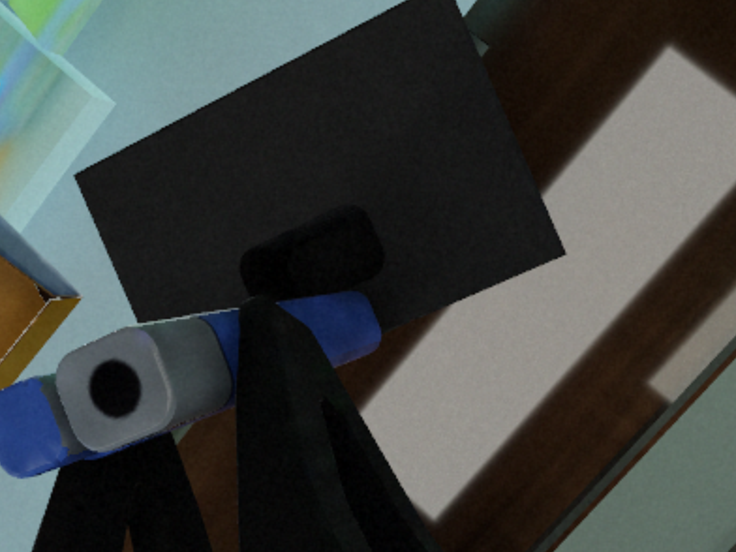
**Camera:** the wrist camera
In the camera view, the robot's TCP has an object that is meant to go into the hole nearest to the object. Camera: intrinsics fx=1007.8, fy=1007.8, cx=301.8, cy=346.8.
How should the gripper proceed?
Swing the object's back end 5.4 degrees right, pivoting on its leading end. Shift the object 4 mm left and 14 mm up in the image. Then push it straight in.
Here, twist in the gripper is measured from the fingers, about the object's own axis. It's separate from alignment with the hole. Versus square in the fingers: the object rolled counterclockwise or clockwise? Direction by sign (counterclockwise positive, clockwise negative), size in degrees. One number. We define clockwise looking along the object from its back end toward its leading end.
-0.9
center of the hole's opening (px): [310, 262]
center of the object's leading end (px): [315, 340]
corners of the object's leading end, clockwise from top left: [245, 334], [363, 284], [388, 346], [269, 394]
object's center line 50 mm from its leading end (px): [198, 373]
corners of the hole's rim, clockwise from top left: [232, 256], [360, 196], [391, 269], [262, 327]
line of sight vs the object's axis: 19.6 degrees
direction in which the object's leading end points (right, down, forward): [0.33, -0.10, 0.94]
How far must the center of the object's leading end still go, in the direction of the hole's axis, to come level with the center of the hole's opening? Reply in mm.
Hard to tell from nearly end-on: probably 0 to 17 mm. A side view would settle it.
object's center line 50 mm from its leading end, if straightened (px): [230, 375]
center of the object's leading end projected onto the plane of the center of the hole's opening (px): [328, 334]
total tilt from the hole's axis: 5.4 degrees
